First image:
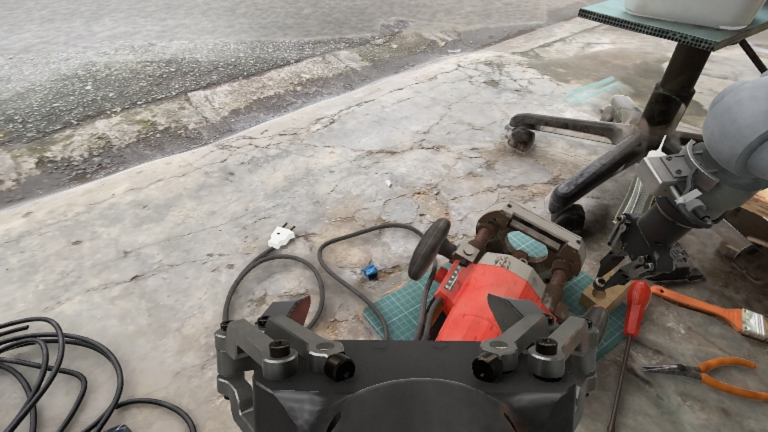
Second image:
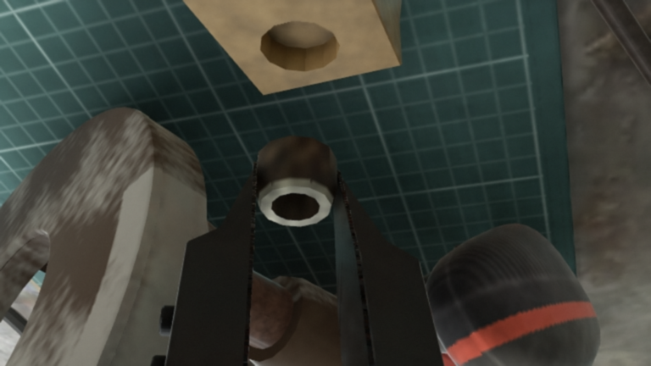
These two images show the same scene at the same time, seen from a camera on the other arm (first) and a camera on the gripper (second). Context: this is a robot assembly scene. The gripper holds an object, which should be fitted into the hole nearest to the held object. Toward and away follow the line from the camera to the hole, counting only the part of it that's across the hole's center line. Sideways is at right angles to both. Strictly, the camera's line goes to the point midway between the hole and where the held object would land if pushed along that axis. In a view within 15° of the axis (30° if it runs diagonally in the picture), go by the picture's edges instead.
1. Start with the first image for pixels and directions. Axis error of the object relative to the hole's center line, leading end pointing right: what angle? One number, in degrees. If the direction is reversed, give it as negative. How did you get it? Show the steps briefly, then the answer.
Leading end at (599, 285)
10 mm back along its center line: (601, 282)
If it were straight, that would be at (599, 282)
The difference has a component of 1.2 px right
At about 0.75 px/mm, that's 1.2 / 0.75 = 1.6 mm
Its back end leans asin(1.6 / 10) = 9° that way, so its leading end points left
Answer: -9
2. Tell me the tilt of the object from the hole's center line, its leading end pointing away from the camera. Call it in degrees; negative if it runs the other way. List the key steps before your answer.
Leading end at (599, 285)
10 mm back along its center line: (601, 282)
If it were straight, that would be at (599, 282)
The difference has a component of 0.7 px away from the camera
At about 0.59 px/mm, that's 0.7 / 0.59 = 1.2 mm
Its back end leans asin(1.2 / 10) = 7° that way, so its leading end points toward the camera
Answer: -7
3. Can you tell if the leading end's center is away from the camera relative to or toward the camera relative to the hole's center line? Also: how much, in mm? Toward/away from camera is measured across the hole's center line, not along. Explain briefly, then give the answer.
The first image: leading end at (599, 285), hole at (599, 293)
The second image: leading end at (296, 162), hole at (299, 47)
Let g be the gap along the axis, d the offset away from the first image's camera, and s the offset to the right in the first image
s ≈ -2.2 mm
In the first image it looks 11.6 mm out along the axis: 0.43 g + 0.9 d = 11.6
In the second image it looks 26.4 mm out along the axis: 0.79 g - 0.38 d - 0.48 s = 26.4
Solving: g = 31.1 mm, d = -2.0 mm
Answer: Toward, 2.0 mm
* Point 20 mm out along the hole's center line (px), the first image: (600, 288)
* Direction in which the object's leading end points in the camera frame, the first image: [0.10, 0.62, 0.78]
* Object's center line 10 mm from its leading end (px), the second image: (295, 196)
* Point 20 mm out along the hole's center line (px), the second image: (297, 114)
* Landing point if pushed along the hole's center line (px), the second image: (299, 54)
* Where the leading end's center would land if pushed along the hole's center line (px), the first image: (597, 294)
